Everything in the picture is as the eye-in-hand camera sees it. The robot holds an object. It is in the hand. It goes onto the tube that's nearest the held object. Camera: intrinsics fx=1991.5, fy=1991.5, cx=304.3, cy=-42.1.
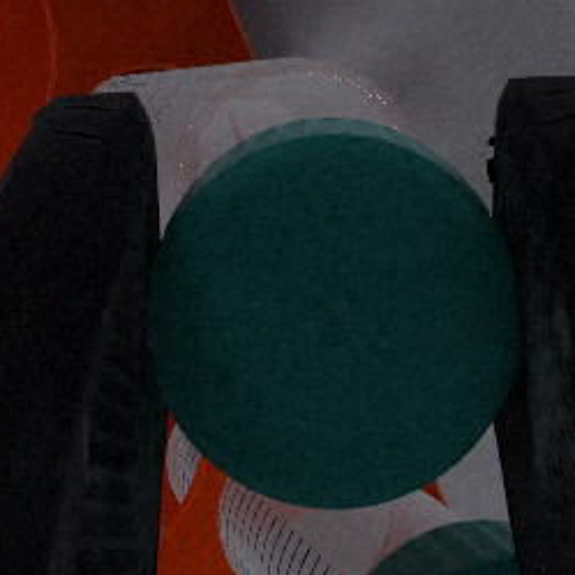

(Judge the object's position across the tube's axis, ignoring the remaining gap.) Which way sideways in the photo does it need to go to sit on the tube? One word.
left
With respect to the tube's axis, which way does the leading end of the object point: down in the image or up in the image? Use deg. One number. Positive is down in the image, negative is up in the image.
-4
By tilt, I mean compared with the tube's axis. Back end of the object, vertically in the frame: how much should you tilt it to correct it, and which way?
4°, up
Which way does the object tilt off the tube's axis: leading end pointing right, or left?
Right
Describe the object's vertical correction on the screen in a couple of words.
Move it up
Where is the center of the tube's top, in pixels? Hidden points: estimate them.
[298, 188]
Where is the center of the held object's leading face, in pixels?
[330, 294]
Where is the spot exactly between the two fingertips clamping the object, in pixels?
[324, 203]
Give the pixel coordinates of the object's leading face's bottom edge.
[330, 472]
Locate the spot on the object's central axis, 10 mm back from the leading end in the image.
[334, 322]
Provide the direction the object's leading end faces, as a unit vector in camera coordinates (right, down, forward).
[-0.01, 0.01, 1.00]
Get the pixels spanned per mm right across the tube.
15.5
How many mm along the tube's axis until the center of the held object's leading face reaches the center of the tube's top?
Unclear from nearly end-on: probably 0 to 10 mm. A side view would settle it.
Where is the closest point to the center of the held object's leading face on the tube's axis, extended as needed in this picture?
[317, 191]
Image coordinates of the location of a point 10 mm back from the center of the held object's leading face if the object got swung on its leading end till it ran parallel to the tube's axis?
[371, 309]
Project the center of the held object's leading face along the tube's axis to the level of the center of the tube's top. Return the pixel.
[311, 286]
